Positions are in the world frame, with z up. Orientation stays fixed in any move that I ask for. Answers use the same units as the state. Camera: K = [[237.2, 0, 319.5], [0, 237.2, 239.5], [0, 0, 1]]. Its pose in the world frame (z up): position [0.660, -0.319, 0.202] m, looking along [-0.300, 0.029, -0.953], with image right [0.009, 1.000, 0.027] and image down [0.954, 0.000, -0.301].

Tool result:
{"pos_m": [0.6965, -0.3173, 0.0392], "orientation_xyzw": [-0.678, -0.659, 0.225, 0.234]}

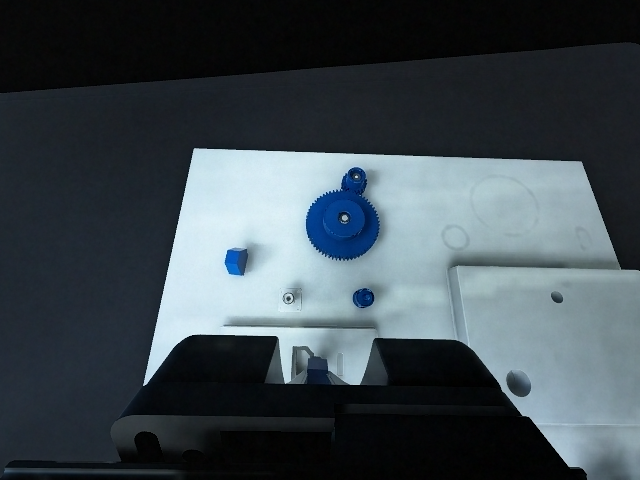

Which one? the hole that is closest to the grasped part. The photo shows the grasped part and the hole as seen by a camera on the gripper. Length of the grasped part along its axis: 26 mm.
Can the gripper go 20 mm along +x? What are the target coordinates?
[0.7165, -0.3173, 0.0392]
